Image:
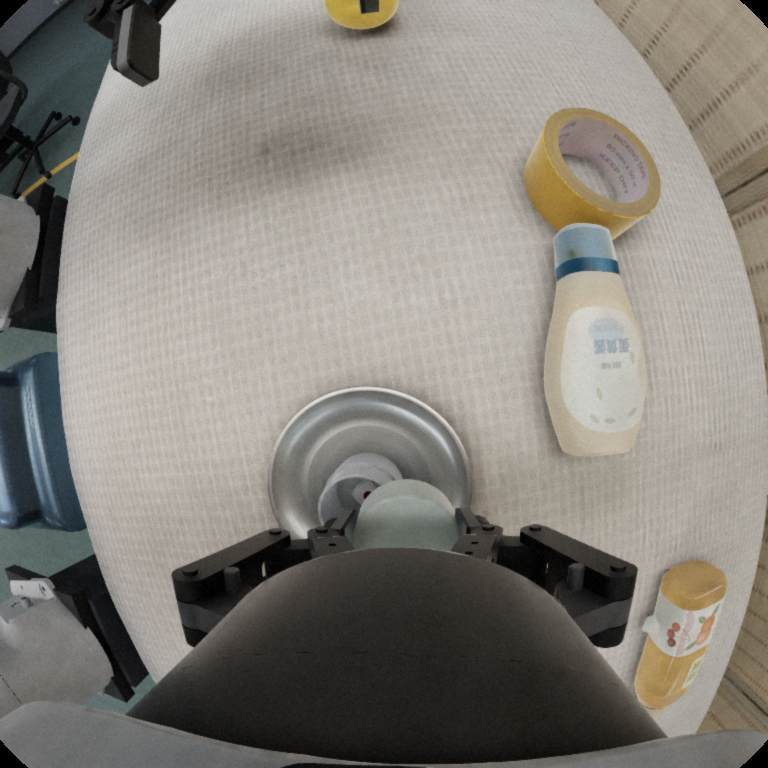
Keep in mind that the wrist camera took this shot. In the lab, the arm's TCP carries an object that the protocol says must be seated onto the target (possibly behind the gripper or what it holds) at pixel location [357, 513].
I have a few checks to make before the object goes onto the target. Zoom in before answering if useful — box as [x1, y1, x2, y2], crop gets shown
[250, 340, 550, 640]
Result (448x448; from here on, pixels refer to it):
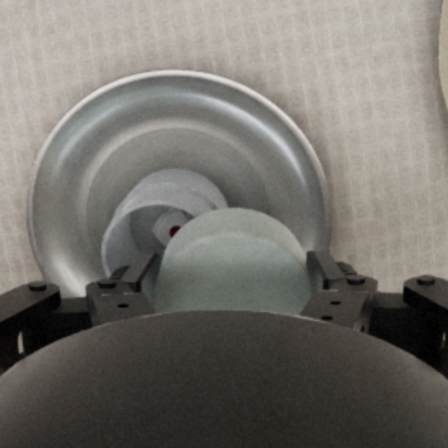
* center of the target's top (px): [160, 258]
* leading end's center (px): [233, 273]
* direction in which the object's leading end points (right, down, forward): [0.06, -0.10, 0.99]
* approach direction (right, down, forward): [0.07, 0.01, 1.00]
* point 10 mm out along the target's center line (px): [156, 268]
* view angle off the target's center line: 22°
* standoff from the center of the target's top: 4.0 mm
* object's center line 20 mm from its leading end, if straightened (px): [232, 295]
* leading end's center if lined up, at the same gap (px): [159, 262]
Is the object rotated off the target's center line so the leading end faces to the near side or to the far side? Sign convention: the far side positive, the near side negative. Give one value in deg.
-6
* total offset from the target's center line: 27.0 mm
